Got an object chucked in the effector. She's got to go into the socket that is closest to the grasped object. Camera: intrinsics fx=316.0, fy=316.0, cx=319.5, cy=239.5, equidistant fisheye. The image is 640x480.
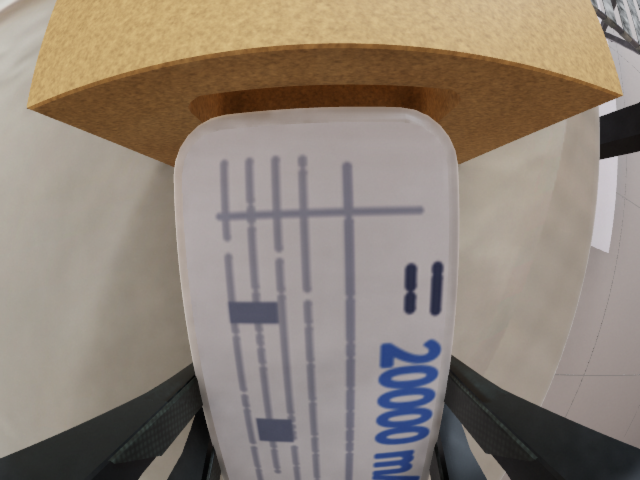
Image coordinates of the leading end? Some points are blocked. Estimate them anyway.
[314, 121]

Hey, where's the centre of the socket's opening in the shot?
[325, 115]

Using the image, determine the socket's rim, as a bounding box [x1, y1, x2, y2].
[176, 92, 473, 142]

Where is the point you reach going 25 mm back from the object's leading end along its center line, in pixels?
[317, 213]

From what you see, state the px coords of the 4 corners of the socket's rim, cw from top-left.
[176, 99], [473, 92], [421, 136], [224, 142]

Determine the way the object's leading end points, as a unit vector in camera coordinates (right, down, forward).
[-0.03, -0.99, -0.11]

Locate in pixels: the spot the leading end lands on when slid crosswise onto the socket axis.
[325, 124]

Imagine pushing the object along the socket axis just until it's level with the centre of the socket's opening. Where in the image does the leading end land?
[313, 111]

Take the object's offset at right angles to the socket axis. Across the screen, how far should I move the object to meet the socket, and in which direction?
3.1 mm to the right

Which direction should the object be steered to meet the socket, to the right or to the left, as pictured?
It should be steered to the right.

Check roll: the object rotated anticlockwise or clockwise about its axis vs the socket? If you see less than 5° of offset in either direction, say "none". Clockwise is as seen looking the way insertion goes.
none

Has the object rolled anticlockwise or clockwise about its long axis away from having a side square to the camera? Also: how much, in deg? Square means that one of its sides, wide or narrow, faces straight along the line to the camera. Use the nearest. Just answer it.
2° anticlockwise

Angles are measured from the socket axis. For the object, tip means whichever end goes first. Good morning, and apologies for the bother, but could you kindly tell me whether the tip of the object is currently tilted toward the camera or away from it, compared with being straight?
Toward

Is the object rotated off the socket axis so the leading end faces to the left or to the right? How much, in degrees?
0°

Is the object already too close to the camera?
Yes

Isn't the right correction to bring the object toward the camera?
No
